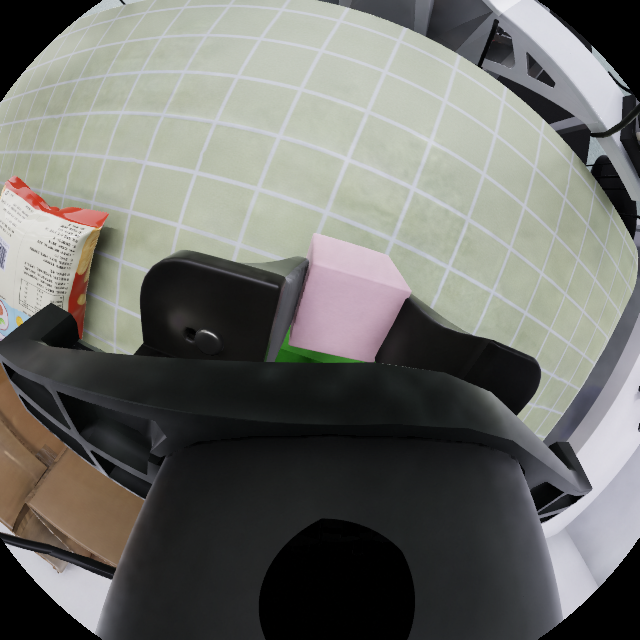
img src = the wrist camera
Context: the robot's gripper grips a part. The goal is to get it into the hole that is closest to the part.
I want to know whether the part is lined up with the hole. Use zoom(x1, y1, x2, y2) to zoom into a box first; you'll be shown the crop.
zoom(180, 200, 430, 450)
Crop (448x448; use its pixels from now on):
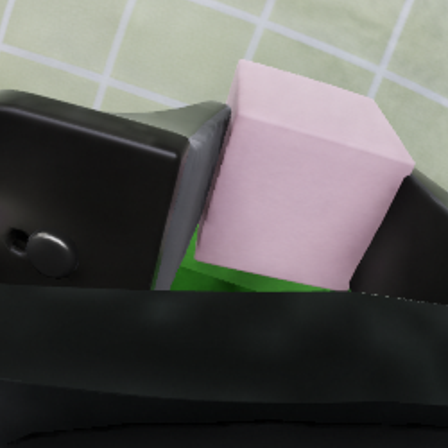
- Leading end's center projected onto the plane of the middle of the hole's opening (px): (231, 320)
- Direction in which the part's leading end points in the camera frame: [-0.28, 0.79, 0.54]

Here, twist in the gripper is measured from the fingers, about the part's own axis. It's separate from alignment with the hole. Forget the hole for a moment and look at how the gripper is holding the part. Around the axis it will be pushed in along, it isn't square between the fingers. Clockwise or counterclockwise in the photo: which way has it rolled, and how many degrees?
counterclockwise, 6 degrees

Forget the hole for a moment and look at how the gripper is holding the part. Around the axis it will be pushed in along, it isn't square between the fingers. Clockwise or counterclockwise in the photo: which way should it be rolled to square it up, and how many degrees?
clockwise, 6 degrees
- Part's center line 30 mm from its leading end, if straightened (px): (317, 116)
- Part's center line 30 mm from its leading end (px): (312, 121)
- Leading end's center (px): (269, 231)

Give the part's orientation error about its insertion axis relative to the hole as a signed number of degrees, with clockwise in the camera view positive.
-5°

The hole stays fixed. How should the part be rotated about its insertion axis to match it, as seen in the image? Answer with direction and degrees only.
clockwise 5 degrees
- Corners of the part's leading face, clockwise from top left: (204, 178), (325, 208), (347, 294), (193, 262)
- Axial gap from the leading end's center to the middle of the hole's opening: 27.0 mm

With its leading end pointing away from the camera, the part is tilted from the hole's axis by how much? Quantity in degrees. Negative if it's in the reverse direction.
15

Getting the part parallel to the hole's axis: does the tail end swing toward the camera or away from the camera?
Away
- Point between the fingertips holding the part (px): (291, 171)
